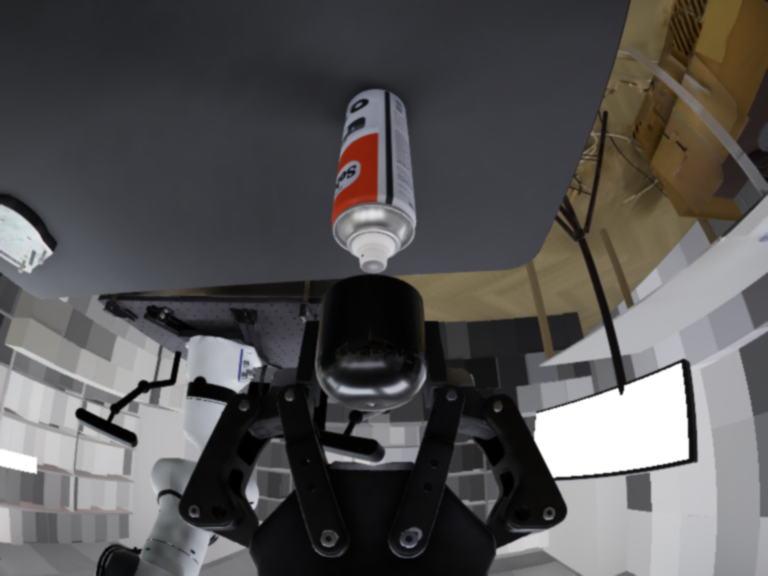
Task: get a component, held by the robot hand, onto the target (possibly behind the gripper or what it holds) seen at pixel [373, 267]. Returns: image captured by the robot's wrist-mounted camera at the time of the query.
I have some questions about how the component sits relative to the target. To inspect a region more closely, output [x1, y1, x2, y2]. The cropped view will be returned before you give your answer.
[300, 220, 510, 430]
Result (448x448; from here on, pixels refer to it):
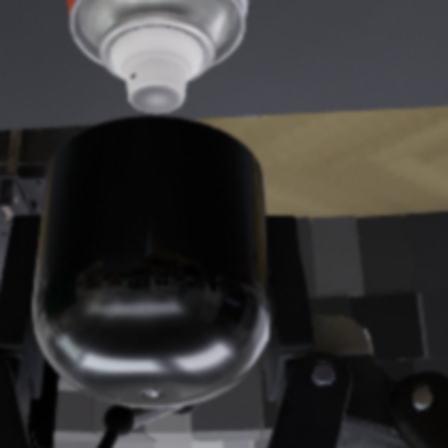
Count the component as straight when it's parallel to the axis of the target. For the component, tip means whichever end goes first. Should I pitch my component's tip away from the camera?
No.
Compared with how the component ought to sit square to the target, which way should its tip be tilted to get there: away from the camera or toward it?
Toward it
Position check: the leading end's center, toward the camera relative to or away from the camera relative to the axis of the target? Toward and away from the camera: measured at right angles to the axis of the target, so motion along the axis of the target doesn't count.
Toward
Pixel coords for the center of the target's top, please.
(156, 100)
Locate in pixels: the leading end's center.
(154, 186)
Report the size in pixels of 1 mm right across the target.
3.8
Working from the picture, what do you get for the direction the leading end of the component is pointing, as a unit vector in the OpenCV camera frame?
[-0.01, -0.78, 0.62]
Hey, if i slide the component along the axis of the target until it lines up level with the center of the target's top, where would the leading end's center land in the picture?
(155, 92)
